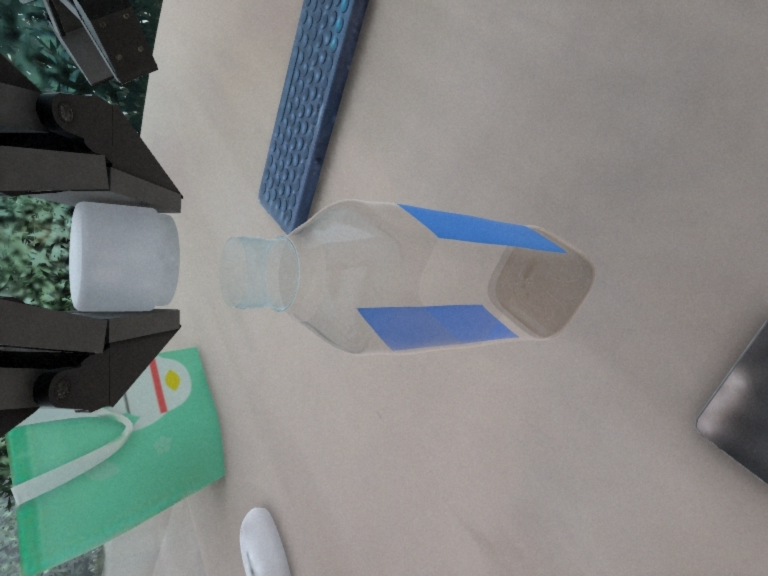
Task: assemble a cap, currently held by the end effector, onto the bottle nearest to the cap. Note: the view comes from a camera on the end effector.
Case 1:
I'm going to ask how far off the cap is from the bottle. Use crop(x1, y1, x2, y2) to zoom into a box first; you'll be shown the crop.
crop(20, 120, 340, 440)
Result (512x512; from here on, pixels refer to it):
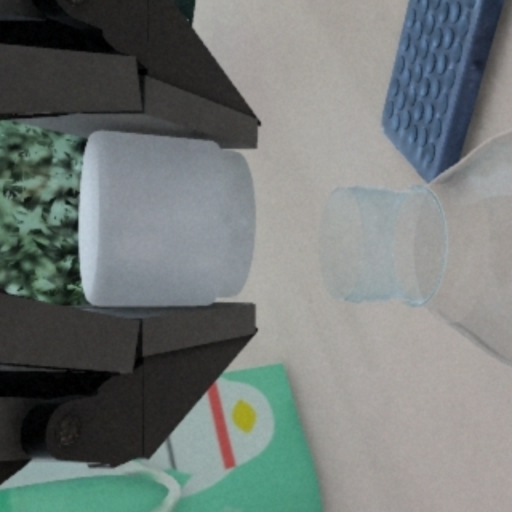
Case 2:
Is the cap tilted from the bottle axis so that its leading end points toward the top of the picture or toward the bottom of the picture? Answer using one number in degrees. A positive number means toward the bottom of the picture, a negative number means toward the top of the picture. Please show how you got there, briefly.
Leading end at [234, 224]
20 mm back along its center line: [117, 219]
If it were straight, that would be at [117, 219]
The difference has a component of 0.7 px toward the top of the picture
At about 5.48 px/mm, that's 0.7 / 5.48 = 0.1 mm
Its rear end leans asin(0.1 / 20) = 0° that way
So: 0
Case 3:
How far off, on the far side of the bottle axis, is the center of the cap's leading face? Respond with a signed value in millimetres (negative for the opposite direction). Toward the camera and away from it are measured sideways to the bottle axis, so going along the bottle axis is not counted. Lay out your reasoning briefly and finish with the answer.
Leading end at [234, 224], bottle at [348, 244]
Gap along the axis ≈ 24.4 mm
Pushed straight on, it lands at [352, 229]
Its miss has a component of 3.7 px nearer to the camera
Scale that way ≈ 1.81 px/mm
Offset = 3.7 / 1.81 = 2.0 mm
So: -2.0
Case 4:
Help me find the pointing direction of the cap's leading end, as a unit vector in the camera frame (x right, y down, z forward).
[0.77, 0.01, 0.64]
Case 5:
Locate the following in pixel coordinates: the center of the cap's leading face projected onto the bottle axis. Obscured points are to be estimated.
[231, 240]
